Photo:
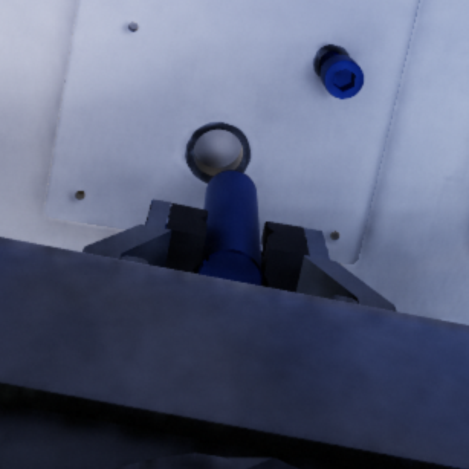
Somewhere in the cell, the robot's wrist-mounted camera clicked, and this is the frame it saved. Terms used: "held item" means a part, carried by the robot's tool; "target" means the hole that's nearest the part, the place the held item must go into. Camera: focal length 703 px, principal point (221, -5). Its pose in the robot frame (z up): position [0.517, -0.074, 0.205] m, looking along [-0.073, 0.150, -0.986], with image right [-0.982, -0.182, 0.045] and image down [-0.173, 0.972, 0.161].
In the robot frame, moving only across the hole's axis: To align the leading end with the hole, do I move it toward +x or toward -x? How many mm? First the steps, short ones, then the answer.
Move to the right ≈ -2.6 mm, along [-0.96, -0.29, 0.00]
Move further from the camera ≈ -2.3 mm, along [-0.29, 0.96, 0.00]
x: -2.6 × -0.96 + -2.3 × -0.29 = 3.2 mm
Answer: +x, 3.2 mm

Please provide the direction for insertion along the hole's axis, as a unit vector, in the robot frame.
[0.00, 0.00, -1.00]

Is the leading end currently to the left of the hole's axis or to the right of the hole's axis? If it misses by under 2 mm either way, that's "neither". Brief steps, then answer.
Leading end at (231, 193), hole at (218, 153)
Gap along the axis ≈ 27.3 mm
Pushed straight in, it lands at (226, 158)
Its miss has a component of 7.7 px to the right
Scale that way ≈ 2.93 px/mm
Offset = 7.7 / 2.93 = 2.6 mm
Answer: right

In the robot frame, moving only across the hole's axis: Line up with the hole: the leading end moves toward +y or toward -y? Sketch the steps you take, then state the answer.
Move to the right ≈ -2.6 mm, along [-0.96, -0.29, 0.00]
Move further from the camera ≈ -2.3 mm, along [-0.29, 0.96, 0.00]
y: -2.6 × -0.29 + -2.3 × 0.96 = -1.5 mm
Answer: -y

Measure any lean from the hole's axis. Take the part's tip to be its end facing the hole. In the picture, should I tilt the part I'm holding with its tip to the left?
Yes

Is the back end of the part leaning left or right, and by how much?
Left, 4°

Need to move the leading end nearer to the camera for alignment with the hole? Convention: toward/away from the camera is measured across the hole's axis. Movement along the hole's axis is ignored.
yes

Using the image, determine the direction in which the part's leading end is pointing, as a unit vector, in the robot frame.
[-0.07, 0.01, -1.00]
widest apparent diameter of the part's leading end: 52 px
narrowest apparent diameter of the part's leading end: 49 px
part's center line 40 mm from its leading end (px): (230, 261)
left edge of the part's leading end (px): (205, 196)
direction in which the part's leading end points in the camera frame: [0.02, -0.14, 0.99]
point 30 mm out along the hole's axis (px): (222, 191)
